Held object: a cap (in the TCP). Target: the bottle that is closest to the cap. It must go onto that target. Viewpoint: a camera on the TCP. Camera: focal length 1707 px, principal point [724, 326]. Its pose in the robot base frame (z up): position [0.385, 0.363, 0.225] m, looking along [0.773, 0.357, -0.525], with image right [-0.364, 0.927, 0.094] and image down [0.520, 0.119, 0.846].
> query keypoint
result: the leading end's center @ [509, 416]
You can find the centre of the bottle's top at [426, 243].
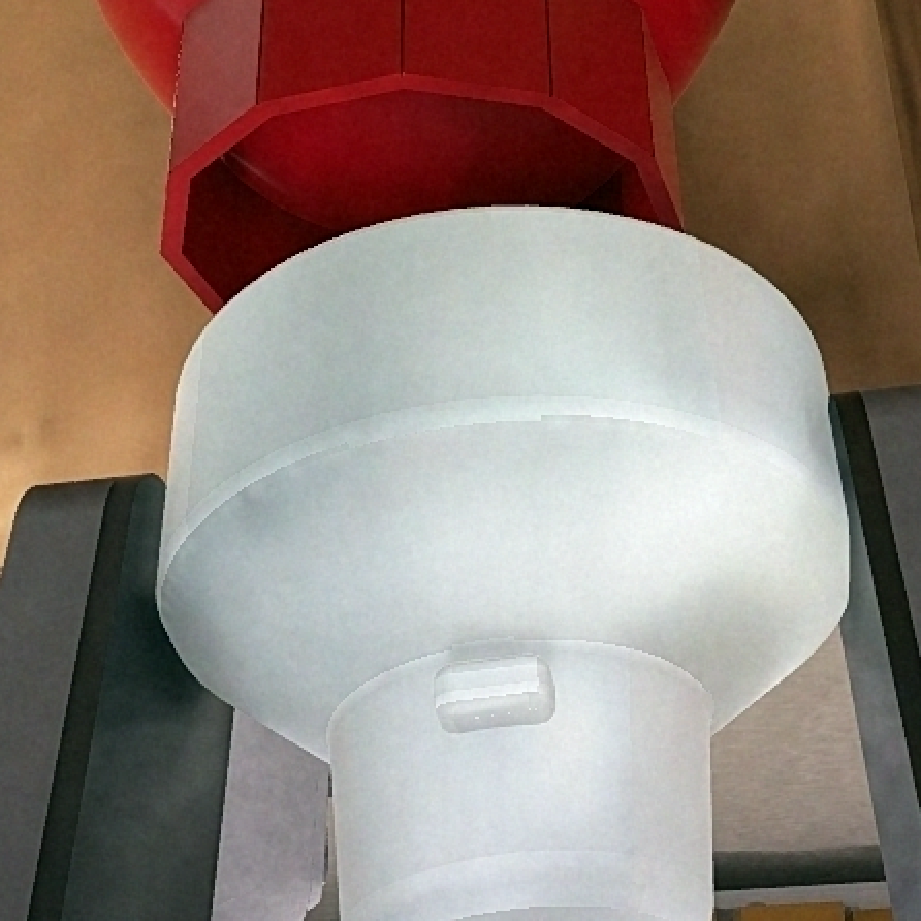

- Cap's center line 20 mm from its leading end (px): [520, 696]
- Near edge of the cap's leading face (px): [512, 199]
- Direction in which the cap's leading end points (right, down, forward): [-0.11, -0.78, 0.61]

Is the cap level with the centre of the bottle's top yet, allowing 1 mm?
No
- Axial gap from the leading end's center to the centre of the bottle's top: 0.014 m
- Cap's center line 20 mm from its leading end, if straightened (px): [518, 712]
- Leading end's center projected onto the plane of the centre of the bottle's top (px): [503, 240]
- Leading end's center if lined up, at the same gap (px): [426, 420]

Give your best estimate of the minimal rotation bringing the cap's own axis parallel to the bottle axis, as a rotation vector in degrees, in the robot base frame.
[-1, 6, 0]

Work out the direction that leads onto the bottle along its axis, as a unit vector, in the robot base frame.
[0.00, 0.00, -1.00]

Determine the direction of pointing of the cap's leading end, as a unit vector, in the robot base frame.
[0.11, 0.02, -0.99]

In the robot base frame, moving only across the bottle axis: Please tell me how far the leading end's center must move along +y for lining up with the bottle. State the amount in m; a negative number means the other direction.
-0.005

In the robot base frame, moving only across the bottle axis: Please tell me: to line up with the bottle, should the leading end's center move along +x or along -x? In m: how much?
0.002 m +x

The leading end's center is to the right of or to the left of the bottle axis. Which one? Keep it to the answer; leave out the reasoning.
Right

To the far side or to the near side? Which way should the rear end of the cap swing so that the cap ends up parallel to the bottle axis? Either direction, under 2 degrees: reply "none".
Far side

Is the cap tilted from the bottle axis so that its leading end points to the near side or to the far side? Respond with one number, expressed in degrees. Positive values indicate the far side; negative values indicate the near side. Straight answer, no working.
6
